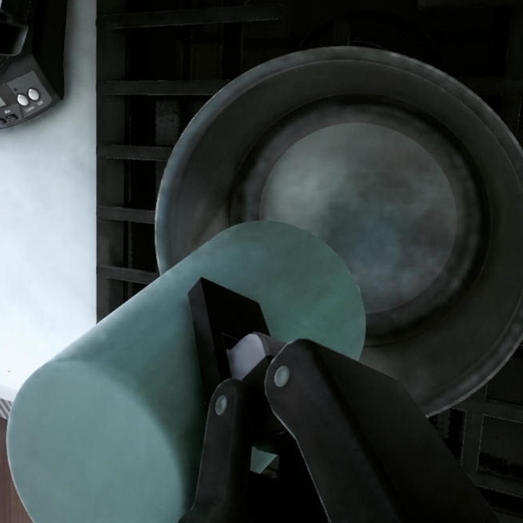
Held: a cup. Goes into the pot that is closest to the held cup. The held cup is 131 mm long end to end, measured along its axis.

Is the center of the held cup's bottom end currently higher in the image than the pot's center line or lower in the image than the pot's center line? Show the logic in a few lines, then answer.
Leading end at [268, 314], pot at [322, 244]
Gap along the axis ≈ 32.1 mm
Pushed straight in, it lands at [286, 295]
Its miss has a component of 54.3 px down in the image
Scale that way ≈ 1.89 px/mm
Offset = 54.3 / 1.89 = 28.7 mm
=> lower

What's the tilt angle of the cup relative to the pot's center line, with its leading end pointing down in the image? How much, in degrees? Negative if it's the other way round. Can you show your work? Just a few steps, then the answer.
Leading end at [268, 314]
50 mm back along its center line: [225, 352]
If it were straight, that would be at [229, 355]
The difference has a component of 2.0 px up in the image
At about 2.51 px/mm, that's 2.0 / 2.51 = 0.8 mm
Its back end leans asin(0.8 / 50) = 1° that way, so its leading end points down in the image
=> 1

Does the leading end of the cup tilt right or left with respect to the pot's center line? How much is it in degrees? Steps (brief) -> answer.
Leading end at [268, 314]
50 mm back along its center line: [225, 352]
If it were straight, that would be at [229, 355]
The difference has a component of 4.0 px left
At about 2.49 px/mm, that's 4.0 / 2.49 = 1.6 mm
Its back end leans asin(1.6 / 50) = 2° that way, so its leading end points right
=> 2 degrees right
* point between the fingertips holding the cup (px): [159, 358]
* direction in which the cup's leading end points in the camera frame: [0.41, -0.12, 0.90]
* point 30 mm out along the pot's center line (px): [309, 256]
